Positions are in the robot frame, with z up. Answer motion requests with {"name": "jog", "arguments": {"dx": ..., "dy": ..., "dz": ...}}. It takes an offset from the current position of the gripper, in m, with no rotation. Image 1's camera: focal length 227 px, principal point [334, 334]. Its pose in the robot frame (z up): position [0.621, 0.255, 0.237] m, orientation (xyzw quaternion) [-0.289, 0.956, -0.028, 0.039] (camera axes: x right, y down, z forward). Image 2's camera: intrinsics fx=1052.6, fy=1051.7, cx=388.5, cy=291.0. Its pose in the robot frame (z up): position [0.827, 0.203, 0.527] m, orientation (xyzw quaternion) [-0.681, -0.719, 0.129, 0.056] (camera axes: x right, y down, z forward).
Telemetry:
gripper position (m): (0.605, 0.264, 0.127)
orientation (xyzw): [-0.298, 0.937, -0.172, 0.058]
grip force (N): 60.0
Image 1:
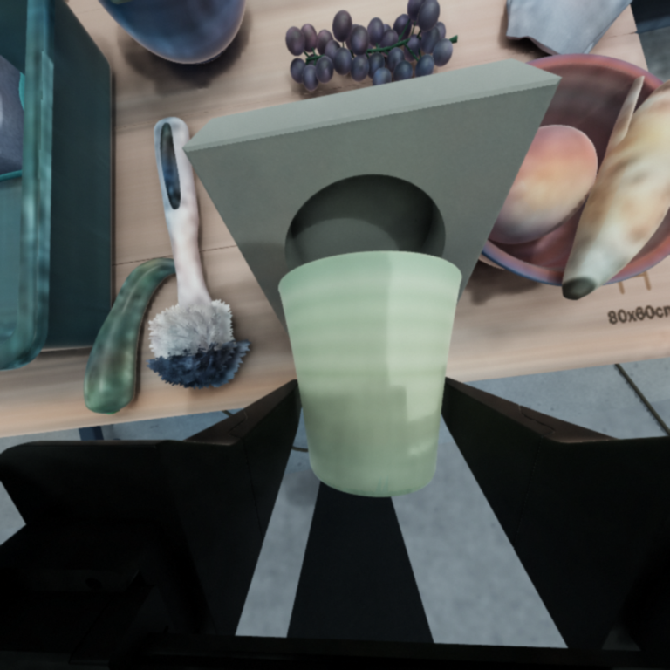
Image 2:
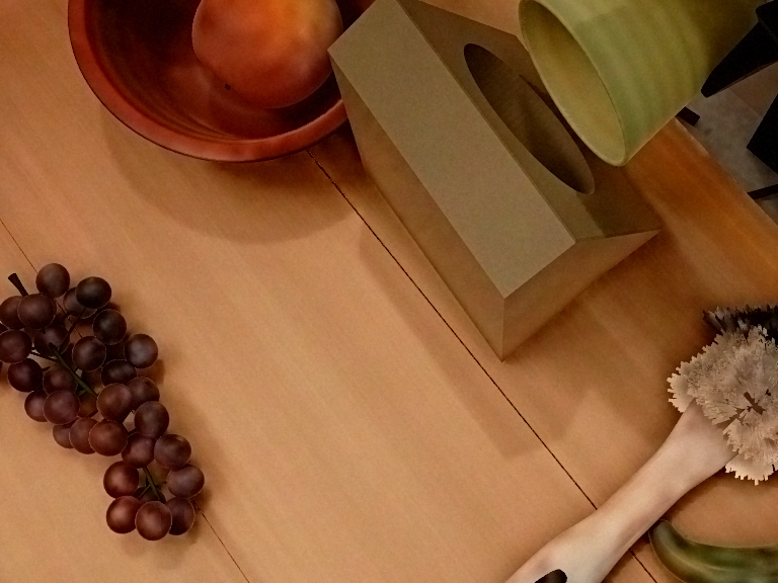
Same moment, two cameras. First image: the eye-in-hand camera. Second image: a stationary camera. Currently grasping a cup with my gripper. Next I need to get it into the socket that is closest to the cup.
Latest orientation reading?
[-0.298, 0.937, -0.172, 0.058]

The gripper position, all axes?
(0.605, 0.264, 0.127)

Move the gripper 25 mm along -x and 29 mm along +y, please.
{"name": "jog", "arguments": {"dx": -0.025, "dy": 0.029, "dz": 0.000}}
